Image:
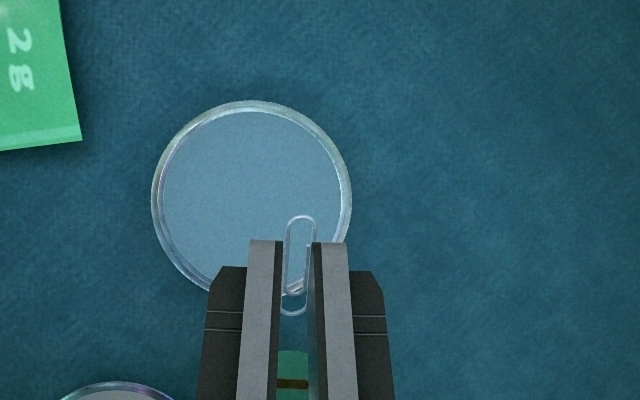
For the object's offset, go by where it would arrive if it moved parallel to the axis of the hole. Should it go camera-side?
No.
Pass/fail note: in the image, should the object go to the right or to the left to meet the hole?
To the right
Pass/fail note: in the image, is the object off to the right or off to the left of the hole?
Off to the left
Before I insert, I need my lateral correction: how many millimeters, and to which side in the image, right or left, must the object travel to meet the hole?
0.6 mm, right
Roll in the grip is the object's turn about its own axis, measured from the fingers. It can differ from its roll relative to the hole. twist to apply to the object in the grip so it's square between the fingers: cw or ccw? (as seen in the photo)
cw
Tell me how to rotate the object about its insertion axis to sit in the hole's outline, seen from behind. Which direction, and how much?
Clockwise, 10 degrees
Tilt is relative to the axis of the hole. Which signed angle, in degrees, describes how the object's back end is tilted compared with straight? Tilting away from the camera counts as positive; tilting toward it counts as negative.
-2°
